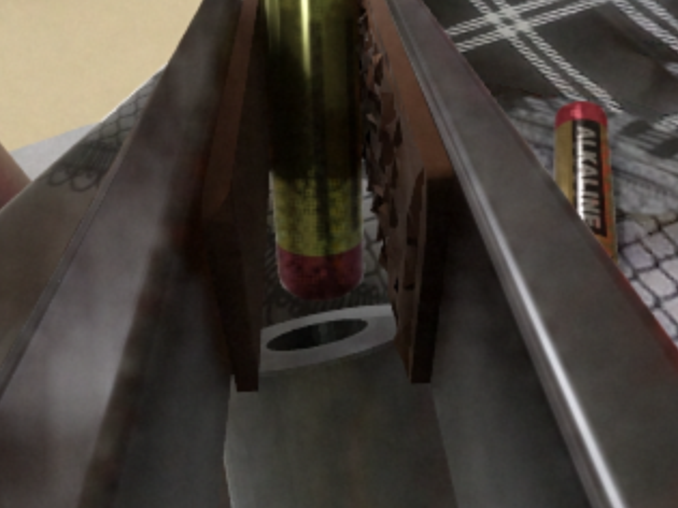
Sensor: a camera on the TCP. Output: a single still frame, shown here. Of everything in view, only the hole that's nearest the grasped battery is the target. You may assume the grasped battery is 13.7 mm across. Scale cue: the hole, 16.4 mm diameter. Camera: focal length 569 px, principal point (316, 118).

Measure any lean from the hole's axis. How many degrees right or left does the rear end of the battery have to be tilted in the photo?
8° left.

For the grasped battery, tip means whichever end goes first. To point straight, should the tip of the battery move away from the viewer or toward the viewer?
toward

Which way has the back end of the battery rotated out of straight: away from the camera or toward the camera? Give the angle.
Toward the camera, 24°

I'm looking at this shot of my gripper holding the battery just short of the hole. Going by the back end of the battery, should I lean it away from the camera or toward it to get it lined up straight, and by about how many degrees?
Away from the camera, 24°

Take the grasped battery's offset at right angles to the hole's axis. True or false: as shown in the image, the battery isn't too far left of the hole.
True

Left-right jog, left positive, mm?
2.2 mm
